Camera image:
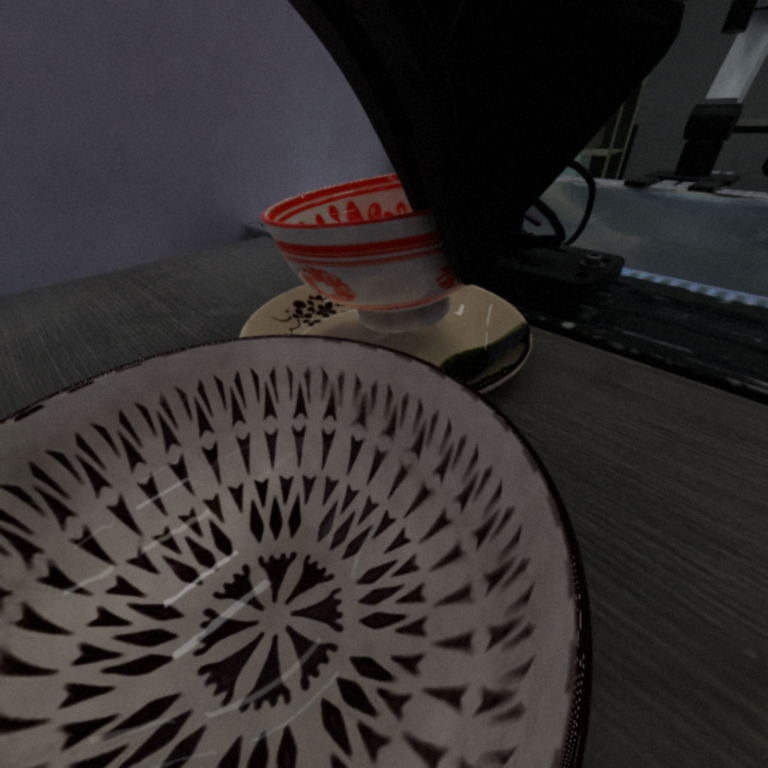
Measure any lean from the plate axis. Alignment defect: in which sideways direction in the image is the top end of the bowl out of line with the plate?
Left

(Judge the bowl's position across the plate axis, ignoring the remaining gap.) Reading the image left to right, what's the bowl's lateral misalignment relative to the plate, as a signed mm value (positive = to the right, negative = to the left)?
+11 mm

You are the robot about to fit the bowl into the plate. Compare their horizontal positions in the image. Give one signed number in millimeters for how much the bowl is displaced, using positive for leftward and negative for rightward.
-11 mm
